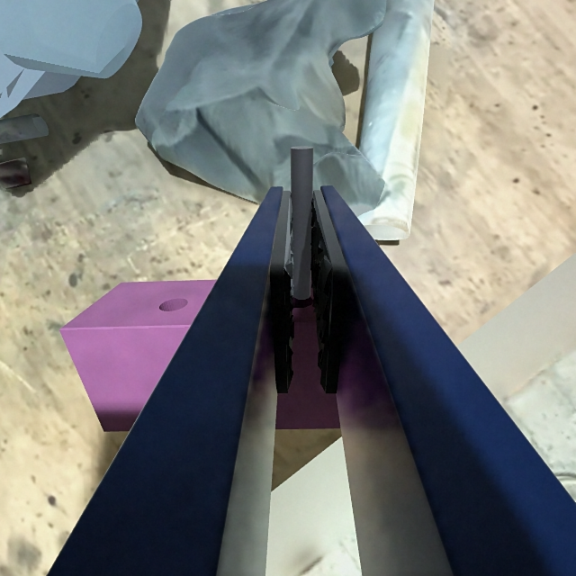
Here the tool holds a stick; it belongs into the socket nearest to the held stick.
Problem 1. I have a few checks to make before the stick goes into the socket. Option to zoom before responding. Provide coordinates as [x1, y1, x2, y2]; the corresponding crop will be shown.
[220, 210, 370, 360]
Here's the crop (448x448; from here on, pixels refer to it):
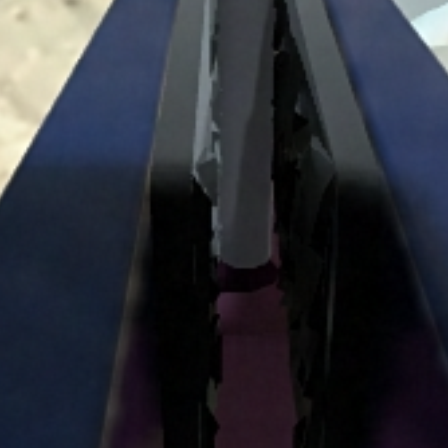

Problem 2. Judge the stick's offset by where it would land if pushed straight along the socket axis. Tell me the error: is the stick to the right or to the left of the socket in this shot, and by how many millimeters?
To the right, 0.9 millimeters

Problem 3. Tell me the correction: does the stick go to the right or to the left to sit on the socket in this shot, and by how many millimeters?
To the left, 0.9 millimeters

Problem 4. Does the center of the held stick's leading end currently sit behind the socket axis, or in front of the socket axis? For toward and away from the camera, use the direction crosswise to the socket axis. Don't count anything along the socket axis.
behind

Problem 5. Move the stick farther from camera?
No

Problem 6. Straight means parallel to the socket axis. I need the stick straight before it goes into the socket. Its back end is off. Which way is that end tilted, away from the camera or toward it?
Toward the camera.
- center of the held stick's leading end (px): (244, 253)
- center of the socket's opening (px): (237, 272)
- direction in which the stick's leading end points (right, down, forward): [0.02, 0.85, 0.53]
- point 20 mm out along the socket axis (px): (232, 95)
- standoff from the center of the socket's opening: 0.7 mm
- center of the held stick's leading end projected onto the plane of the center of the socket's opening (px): (244, 259)
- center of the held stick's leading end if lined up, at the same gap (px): (237, 267)
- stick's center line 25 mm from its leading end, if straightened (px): (239, 31)
